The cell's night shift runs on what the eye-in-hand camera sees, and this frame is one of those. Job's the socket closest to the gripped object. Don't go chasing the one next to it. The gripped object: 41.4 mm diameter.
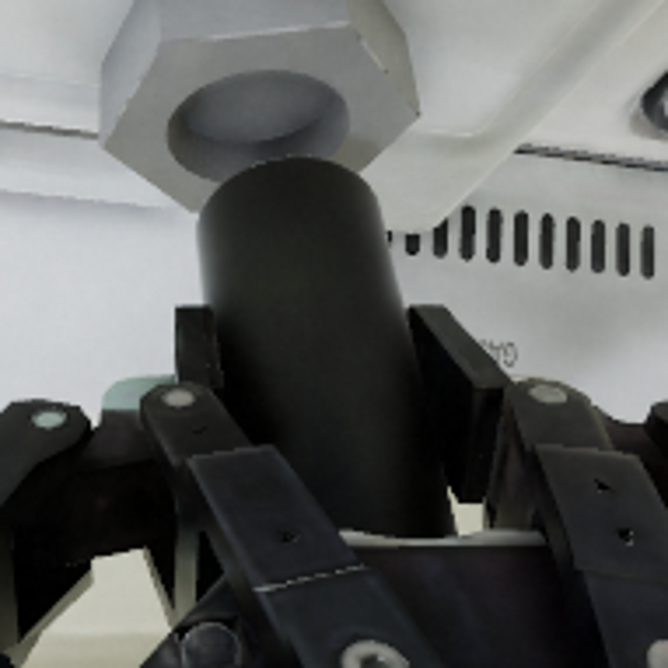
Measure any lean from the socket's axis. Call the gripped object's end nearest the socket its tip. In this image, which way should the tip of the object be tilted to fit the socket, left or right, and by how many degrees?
Right, 2.1 degrees

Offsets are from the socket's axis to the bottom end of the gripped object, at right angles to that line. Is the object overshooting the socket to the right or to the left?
right

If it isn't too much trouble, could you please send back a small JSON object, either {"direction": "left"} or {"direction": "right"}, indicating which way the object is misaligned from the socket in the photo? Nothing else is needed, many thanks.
{"direction": "right"}

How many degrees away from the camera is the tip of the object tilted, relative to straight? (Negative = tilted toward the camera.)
15.7°

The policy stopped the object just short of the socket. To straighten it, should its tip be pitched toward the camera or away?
Its tip should be pitched toward the camera.

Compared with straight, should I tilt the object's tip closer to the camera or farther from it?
Closer to the camera.
